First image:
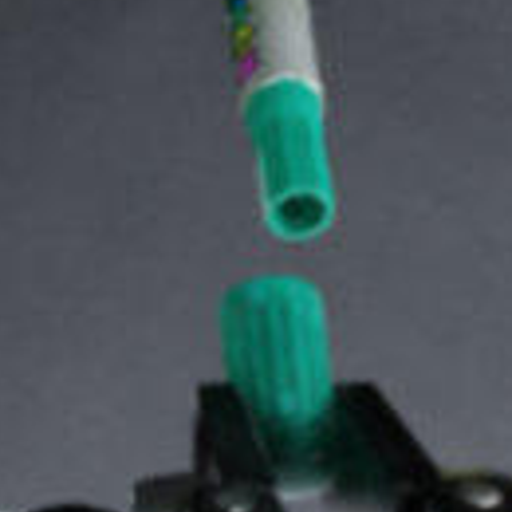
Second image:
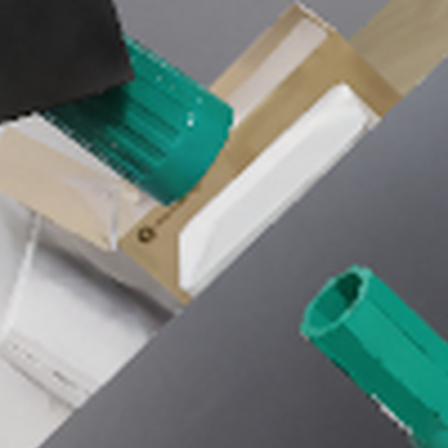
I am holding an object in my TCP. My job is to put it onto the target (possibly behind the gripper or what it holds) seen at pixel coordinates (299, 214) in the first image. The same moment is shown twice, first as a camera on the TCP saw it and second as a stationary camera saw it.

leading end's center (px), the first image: (268, 305)
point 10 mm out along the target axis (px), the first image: (305, 251)
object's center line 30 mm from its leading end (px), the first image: (289, 467)
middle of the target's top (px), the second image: (334, 301)
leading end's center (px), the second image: (197, 155)
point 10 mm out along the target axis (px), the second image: (284, 253)
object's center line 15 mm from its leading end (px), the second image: (112, 95)
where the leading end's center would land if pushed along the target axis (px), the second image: (324, 276)
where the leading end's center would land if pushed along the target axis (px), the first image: (255, 201)
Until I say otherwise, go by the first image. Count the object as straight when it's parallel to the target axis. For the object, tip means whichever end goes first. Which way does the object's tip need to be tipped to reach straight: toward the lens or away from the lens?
Away from the lens, by 9°.
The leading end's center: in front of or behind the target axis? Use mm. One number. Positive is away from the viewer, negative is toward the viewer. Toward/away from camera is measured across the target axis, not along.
-5
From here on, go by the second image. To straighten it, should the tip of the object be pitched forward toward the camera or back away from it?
The tip should be pitched forward toward the camera.
